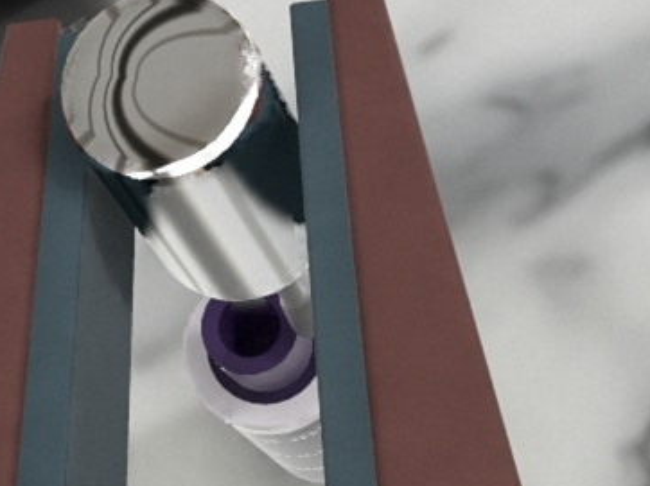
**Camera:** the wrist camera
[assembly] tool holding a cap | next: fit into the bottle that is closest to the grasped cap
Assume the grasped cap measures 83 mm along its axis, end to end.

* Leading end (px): (308, 321)
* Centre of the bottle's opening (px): (249, 326)
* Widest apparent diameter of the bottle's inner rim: 63 px
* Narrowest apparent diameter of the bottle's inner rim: 61 px
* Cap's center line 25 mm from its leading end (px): (276, 269)
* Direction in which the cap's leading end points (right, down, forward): [0.20, 0.32, 0.93]

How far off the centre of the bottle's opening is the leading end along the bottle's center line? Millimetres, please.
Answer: Hard to tell from nearly end-on: probably 0 to 10 mm. A look from the side would settle it.
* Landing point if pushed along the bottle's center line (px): (309, 322)
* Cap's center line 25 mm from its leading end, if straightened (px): (279, 269)
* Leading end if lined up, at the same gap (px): (248, 324)

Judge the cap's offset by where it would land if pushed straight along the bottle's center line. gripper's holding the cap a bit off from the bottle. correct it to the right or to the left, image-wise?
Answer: to the left

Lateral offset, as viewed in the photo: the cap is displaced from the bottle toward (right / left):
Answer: Right

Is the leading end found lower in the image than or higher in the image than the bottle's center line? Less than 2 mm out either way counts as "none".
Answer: none

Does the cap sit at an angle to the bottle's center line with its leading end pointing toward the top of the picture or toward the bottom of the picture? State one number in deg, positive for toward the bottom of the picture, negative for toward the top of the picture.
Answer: 0

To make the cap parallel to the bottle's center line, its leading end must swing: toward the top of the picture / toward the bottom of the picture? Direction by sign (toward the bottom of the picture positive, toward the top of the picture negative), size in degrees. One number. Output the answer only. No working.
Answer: 0
